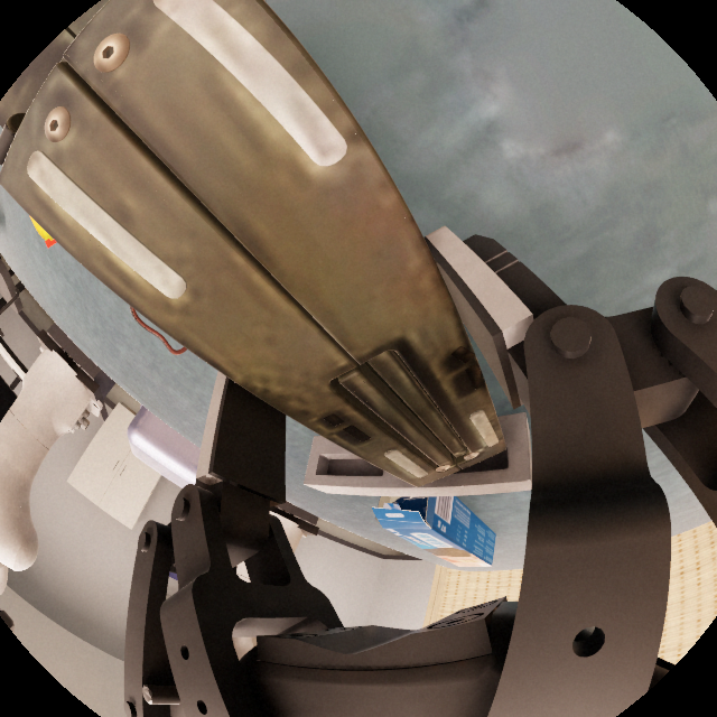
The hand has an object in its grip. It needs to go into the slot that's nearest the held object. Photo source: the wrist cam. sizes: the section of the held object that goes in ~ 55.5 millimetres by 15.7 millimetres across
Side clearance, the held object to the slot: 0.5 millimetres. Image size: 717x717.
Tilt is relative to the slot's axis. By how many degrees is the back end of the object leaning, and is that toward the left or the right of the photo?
2°, toward the right.
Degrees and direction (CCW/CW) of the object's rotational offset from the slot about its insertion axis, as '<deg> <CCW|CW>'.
20 CCW
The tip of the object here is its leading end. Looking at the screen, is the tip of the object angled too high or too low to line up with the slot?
Too high
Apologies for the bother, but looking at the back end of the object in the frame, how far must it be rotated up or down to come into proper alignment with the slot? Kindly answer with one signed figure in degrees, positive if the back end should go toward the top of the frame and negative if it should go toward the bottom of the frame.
+2°
